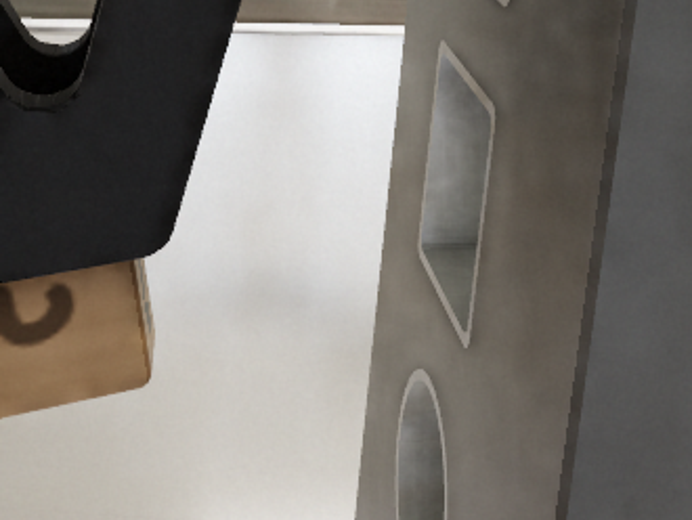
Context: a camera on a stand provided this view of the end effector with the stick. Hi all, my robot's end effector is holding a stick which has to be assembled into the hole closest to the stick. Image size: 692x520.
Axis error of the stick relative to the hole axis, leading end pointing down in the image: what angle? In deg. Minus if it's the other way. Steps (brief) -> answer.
Leading end at (140, 263)
10 mm back along its center line: (16, 286)
If it were straight, that would be at (15, 267)
The difference has a component of 19.9 px down in the image
At about 11.52 px/mm, that's 19.9 / 11.52 = 1.7 mm
Its rear end leans asin(1.7 / 10) = 10° that way, so its leading end points up in the image
Final answer: -10
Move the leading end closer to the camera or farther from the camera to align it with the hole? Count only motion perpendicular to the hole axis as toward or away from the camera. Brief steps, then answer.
Leading end at (140, 263), hole at (453, 186)
Gap along the axis ≈ 27.1 mm
Pushed straight in, it lands at (439, 255)
Its miss has a component of 13.1 px farther from the camera
Scale that way ≈ 2.42 px/mm
Offset = 13.1 / 2.42 = 5.4 mm
Final answer: closer
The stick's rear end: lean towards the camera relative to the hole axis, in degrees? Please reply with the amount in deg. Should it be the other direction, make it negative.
-5
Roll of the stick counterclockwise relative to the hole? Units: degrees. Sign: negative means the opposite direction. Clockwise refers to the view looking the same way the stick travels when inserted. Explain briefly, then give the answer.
Across its leading end, its midline runs from (124, 162) to (155, 363)
Matched to the hole, that would run from (123, 168) to (155, 354)
So it's rolled about 15° counterclockwise
Final answer: 15
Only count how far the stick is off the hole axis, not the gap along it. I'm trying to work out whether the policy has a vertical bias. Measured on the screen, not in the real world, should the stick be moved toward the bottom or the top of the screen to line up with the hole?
Top
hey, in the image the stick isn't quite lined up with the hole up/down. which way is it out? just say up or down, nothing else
down
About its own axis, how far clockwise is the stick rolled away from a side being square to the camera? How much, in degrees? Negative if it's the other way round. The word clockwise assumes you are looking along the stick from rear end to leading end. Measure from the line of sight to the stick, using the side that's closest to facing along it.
9
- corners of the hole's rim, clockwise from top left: (441, 49), (492, 116), (466, 338), (420, 246)
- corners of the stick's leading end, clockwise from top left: (128, 153), (157, 342), (153, 388), (120, 173)
